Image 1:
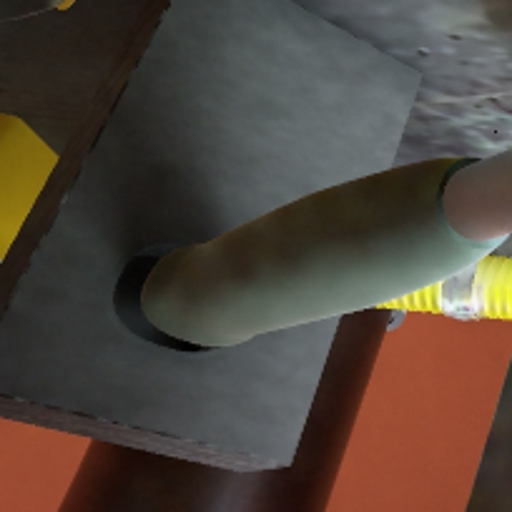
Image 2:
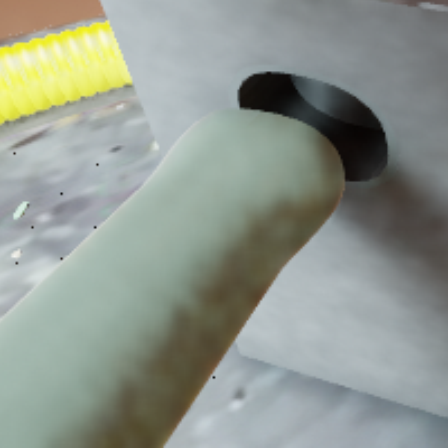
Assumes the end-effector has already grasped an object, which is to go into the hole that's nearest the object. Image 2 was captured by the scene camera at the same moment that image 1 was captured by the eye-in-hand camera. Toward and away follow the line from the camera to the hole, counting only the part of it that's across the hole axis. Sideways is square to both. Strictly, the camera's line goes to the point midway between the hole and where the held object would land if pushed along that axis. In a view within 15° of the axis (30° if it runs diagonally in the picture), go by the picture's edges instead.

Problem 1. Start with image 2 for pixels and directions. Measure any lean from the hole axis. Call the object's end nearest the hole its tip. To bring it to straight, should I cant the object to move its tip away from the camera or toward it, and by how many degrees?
Tip toward the camera, 6.9°
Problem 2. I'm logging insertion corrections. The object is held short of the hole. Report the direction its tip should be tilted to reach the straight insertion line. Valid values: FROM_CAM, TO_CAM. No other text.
TO_CAM
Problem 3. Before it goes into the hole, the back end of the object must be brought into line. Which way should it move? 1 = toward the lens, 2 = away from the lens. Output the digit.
2
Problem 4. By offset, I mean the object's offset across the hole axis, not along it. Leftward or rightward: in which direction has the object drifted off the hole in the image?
Leftward
